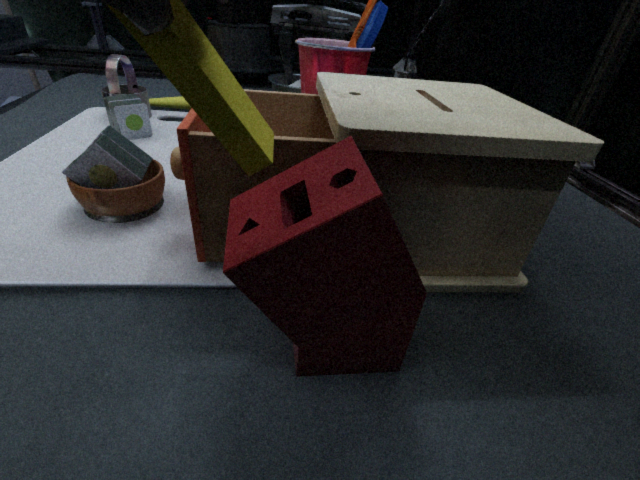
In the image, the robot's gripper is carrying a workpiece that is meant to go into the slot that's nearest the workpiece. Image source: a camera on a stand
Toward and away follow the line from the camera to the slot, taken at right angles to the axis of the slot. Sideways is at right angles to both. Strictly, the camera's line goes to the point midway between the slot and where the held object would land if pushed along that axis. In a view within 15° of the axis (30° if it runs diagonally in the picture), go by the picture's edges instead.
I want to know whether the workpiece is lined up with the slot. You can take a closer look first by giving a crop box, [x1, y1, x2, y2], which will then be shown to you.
[120, 0, 400, 280]
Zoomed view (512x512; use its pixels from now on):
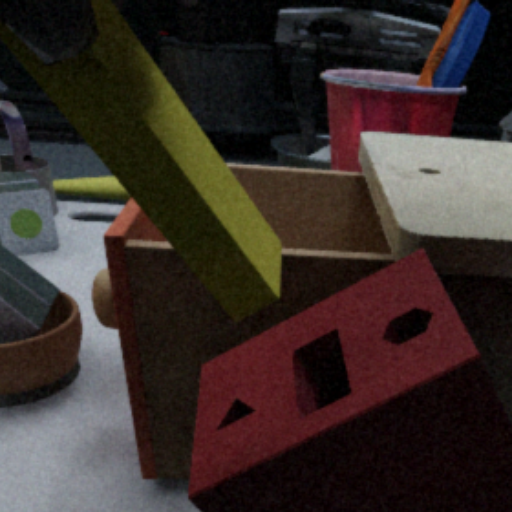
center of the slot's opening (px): (319, 370)
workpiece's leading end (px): (261, 282)
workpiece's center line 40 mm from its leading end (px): (116, 91)
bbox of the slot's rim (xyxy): [291, 328, 351, 419]
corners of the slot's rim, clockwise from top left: (291, 351), (337, 328), (351, 393), (298, 419)
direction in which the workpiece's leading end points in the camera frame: [0.50, 0.64, 0.59]
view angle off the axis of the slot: 60 deg
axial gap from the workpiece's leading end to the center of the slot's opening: 24 mm
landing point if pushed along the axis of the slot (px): (320, 370)
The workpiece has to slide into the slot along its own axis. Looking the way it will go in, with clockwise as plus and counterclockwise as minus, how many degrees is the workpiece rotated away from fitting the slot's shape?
+4°
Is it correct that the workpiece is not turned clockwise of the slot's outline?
No
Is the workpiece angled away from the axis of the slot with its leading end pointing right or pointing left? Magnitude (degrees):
right, 3 deg
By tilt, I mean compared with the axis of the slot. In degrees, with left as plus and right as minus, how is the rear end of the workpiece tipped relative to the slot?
+3°
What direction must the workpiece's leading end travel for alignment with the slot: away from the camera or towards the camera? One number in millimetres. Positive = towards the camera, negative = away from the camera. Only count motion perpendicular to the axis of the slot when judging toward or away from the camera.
0
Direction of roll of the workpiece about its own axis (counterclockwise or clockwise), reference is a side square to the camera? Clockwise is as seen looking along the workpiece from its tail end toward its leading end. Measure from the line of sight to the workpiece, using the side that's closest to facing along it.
clockwise
